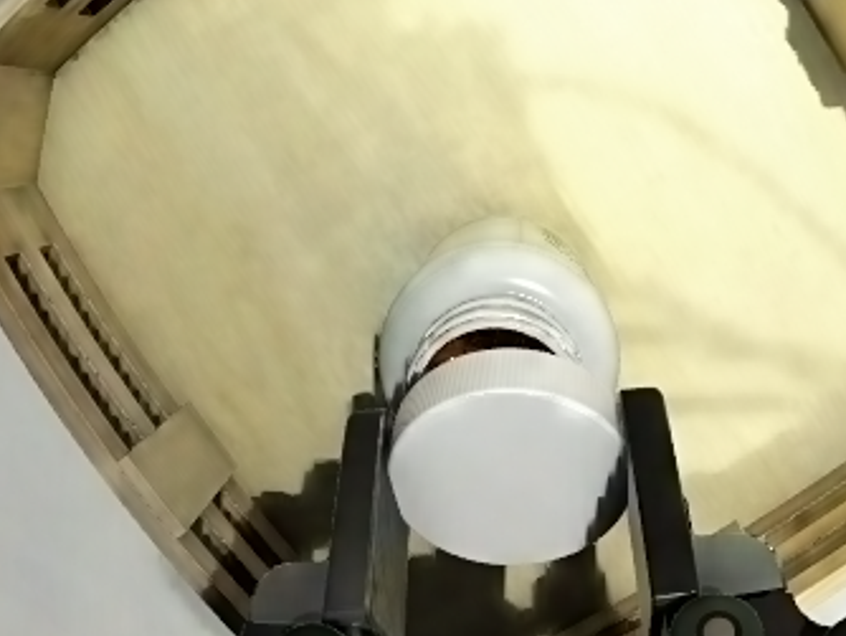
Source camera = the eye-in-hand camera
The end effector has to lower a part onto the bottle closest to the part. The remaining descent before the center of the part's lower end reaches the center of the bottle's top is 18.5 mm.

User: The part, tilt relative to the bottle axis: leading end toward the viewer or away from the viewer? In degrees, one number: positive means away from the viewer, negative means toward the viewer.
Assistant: -18

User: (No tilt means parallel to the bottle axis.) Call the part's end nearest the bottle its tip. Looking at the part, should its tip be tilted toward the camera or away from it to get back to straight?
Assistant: away
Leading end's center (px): [510, 444]
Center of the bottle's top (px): [495, 406]
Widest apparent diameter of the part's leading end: 234 px
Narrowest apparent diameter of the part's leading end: 175 px
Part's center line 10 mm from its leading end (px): [510, 485]
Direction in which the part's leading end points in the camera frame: [-0.05, -0.50, 0.87]
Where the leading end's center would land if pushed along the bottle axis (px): [511, 406]
